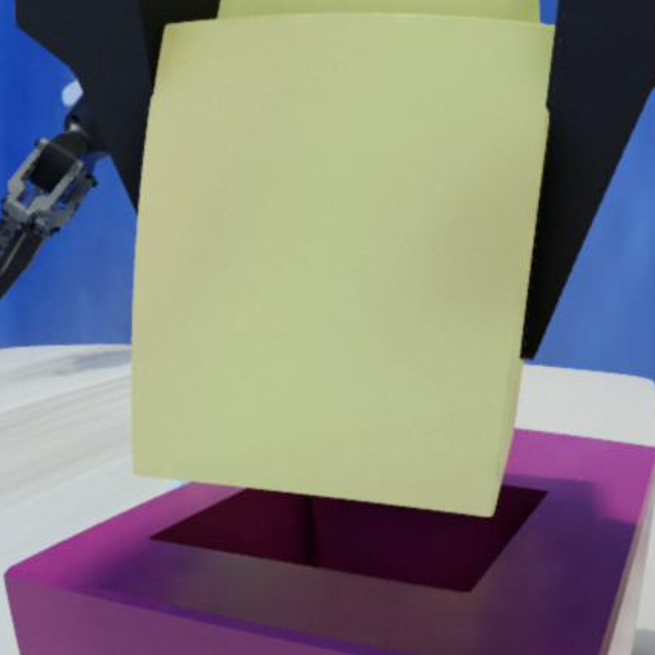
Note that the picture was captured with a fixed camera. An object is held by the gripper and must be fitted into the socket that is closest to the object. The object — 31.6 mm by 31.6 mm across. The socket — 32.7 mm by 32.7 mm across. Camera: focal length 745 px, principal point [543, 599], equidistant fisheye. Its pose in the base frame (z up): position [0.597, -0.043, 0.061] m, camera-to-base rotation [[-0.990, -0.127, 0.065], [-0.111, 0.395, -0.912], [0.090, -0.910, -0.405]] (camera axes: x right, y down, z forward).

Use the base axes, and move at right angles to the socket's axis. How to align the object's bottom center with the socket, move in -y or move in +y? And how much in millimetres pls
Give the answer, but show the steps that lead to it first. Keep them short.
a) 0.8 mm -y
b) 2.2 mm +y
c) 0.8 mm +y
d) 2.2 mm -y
Move right ≈ 1.9 mm, along [-0.94, -0.34, 0.00]
Move away from the camera ≈ 1.6 mm, along [0.34, -0.94, 0.00]
y: 1.9 × -0.34 + 1.6 × -0.94 = -2.2 mm
=> d
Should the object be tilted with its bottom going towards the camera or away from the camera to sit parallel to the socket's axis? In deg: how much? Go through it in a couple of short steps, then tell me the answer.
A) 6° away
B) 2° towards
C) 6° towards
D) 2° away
If it were straight, the object would be seen about 77° from end-on
It's seen about 75° from end-on
Its rear end leans 77 - 75 = 2° towards the camera, so its bottom points away from the camera
=> B
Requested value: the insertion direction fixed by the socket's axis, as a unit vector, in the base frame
[0.00, 0.00, -1.00]
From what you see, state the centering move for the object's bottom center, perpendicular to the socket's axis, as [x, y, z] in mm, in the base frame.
[-1.2, -2.2, 0.0]
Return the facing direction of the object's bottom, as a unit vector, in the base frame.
[0.05, -0.01, -1.00]
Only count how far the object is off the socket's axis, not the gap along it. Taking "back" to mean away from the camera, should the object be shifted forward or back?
back
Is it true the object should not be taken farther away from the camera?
No
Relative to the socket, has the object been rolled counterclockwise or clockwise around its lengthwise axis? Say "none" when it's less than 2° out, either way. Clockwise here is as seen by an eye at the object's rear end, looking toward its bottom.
Counterclockwise
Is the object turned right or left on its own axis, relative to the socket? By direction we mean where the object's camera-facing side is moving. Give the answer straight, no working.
Right
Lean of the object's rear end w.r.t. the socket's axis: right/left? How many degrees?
3° right
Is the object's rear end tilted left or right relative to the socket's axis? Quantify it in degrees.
3° right
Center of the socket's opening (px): [366, 510]
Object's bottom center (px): [349, 448]
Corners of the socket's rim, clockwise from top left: [146, 538], [305, 460], [549, 491], [469, 593]
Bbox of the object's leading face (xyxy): [131, 405, 513, 519]
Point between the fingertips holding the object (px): [366, 327]
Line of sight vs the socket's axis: 72°
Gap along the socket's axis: 7.0 mm
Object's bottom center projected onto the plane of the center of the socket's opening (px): [348, 514]
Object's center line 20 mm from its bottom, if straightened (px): [357, 246]
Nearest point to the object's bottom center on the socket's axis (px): [367, 444]
